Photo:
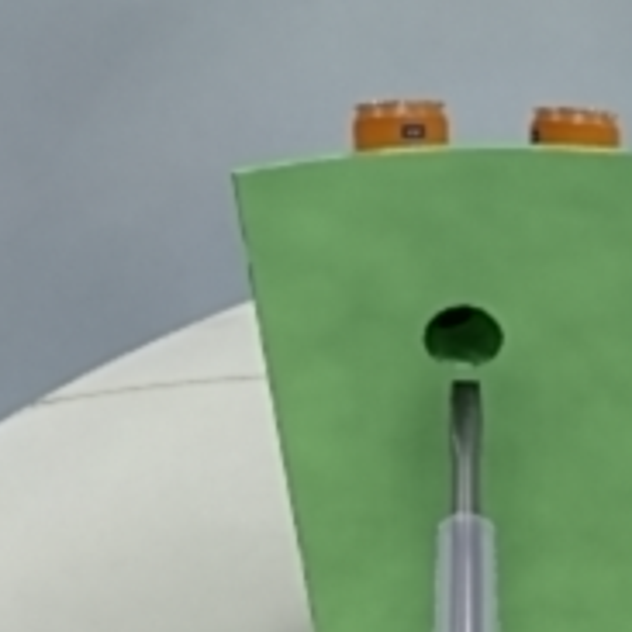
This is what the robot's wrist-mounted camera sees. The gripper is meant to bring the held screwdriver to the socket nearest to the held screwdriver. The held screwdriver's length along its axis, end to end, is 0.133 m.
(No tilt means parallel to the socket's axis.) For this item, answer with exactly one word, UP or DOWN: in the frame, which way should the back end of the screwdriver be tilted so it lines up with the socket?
UP
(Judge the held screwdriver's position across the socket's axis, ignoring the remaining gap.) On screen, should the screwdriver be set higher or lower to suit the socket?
higher
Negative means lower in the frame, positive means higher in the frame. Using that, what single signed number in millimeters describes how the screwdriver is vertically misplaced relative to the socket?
-5.0 mm
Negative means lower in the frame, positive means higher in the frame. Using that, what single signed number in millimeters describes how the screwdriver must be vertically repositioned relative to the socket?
+5.0 mm
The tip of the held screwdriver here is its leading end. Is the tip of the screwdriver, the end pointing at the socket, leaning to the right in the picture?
Yes
